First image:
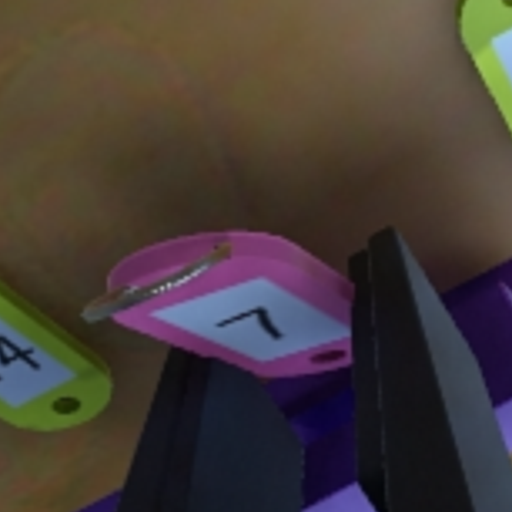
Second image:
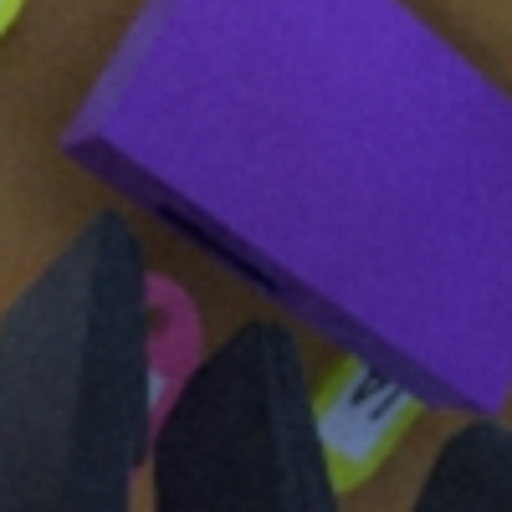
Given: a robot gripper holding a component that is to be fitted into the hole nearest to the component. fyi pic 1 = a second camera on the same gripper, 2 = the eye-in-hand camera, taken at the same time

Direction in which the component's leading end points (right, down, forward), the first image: [0.36, 0.44, 0.82]
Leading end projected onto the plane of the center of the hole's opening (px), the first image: x=359, y=361
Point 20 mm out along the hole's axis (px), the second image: x=153, y=375
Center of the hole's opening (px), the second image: x=221, y=250
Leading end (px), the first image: x=344, y=355
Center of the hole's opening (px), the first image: x=357, y=400
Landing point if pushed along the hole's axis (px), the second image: x=192, y=242
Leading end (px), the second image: x=170, y=281
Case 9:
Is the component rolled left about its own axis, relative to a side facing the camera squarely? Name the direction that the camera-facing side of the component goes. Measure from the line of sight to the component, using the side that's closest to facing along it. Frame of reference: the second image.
No
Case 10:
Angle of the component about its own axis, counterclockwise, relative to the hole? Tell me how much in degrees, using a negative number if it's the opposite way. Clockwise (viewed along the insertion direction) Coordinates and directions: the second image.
-12.1
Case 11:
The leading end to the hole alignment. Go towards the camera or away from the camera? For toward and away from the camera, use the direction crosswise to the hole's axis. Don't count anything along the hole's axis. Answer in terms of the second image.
Towards
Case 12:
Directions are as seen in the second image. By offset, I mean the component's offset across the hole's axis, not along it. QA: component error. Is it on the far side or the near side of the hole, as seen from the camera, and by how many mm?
Far side, 3.4 mm
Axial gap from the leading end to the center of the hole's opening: 6.5 mm
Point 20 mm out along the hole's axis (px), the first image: x=305, y=383
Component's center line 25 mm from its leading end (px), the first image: x=265, y=314
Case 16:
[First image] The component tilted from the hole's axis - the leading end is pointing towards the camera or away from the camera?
Towards
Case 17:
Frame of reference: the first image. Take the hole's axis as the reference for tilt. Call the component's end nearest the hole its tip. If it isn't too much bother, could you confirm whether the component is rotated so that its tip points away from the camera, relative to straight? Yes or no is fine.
No
